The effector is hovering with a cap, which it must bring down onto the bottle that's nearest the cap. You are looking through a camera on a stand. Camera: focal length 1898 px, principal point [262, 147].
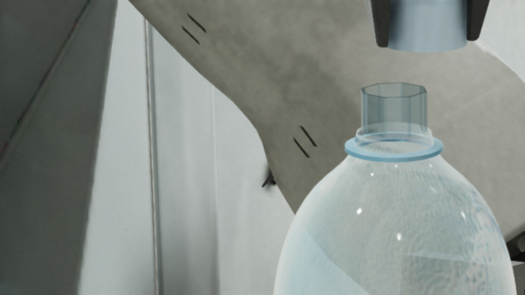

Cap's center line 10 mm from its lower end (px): [424, 13]
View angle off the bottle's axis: 76 degrees
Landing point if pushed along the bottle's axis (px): [424, 87]
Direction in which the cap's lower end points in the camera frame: [0.01, 0.96, 0.28]
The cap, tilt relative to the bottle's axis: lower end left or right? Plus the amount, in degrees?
0 degrees
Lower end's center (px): [424, 42]
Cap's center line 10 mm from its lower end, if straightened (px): [424, 13]
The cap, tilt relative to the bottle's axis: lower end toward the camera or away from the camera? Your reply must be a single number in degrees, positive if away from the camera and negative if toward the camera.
1
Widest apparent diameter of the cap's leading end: 86 px
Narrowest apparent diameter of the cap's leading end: 19 px
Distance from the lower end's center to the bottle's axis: 11 mm
